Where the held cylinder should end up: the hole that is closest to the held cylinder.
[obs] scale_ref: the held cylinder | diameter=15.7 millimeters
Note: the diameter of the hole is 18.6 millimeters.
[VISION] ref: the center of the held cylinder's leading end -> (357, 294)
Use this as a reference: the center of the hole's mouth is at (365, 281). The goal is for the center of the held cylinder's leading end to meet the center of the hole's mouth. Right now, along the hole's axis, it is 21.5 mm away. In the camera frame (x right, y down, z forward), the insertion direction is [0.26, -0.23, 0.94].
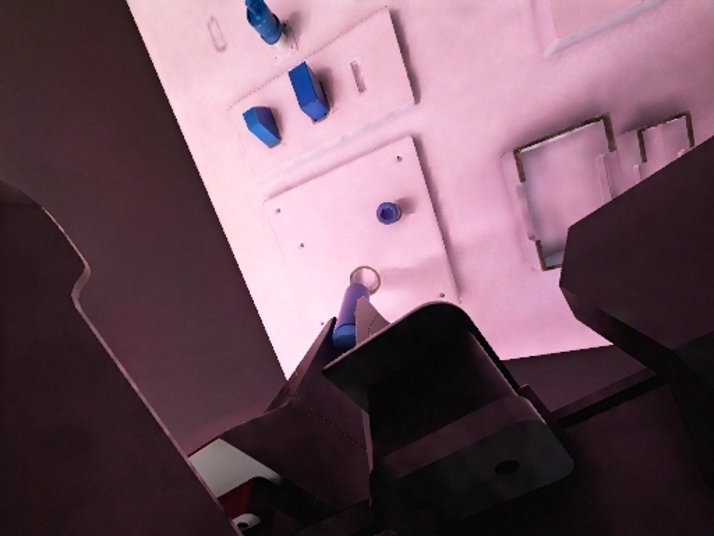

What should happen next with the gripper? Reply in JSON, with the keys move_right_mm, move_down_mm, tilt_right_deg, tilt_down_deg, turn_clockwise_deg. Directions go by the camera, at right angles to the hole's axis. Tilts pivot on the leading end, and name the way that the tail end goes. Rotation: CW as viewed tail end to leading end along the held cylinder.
{"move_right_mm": 0.0, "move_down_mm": -2.7, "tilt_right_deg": -12, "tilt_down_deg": -3, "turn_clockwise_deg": 0}

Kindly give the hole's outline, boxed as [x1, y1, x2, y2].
[352, 268, 378, 293]

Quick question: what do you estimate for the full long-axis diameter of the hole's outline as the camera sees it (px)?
27 px

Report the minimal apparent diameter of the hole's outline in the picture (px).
25 px

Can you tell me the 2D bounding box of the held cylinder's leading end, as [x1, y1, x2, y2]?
[344, 283, 369, 306]

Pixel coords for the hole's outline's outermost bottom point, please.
(365, 293)

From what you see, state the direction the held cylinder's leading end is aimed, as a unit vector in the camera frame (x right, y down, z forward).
[0.06, -0.28, 0.96]

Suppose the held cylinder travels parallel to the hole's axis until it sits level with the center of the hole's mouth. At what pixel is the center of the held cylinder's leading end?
(365, 284)

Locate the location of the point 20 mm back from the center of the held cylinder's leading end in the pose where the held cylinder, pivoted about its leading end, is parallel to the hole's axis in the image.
(347, 307)

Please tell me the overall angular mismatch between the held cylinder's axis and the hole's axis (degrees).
11.9°
